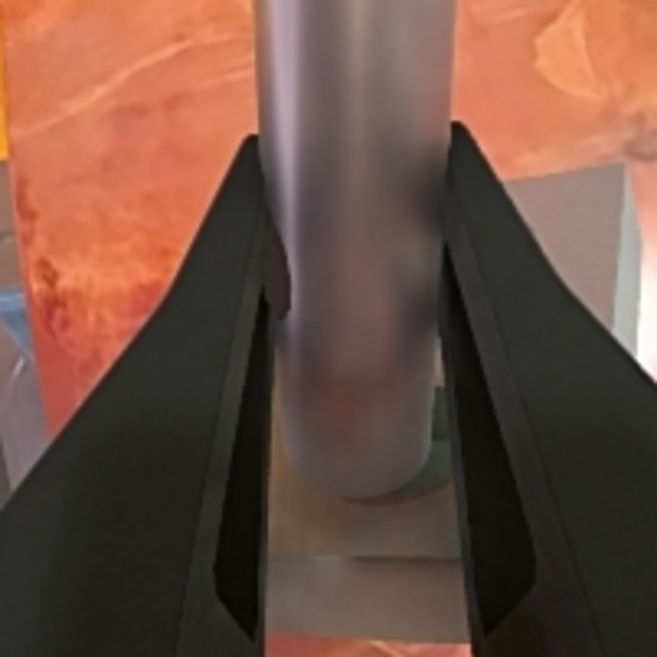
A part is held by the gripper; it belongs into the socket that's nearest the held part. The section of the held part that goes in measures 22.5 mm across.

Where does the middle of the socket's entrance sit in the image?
x=400, y=437
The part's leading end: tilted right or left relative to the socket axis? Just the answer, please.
left
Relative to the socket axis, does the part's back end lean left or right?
right
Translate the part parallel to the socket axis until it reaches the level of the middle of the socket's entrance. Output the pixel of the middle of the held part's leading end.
x=369, y=467
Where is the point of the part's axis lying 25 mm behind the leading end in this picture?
x=355, y=323
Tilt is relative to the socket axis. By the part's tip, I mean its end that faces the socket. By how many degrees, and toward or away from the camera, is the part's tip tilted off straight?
13 degrees, away from the camera.
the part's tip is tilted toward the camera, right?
no
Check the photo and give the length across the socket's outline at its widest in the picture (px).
159
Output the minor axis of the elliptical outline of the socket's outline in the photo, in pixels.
100
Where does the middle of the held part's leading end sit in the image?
x=357, y=440
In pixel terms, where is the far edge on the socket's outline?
x=380, y=395
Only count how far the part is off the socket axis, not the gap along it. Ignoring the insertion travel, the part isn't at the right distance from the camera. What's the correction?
Move it farther from the camera.
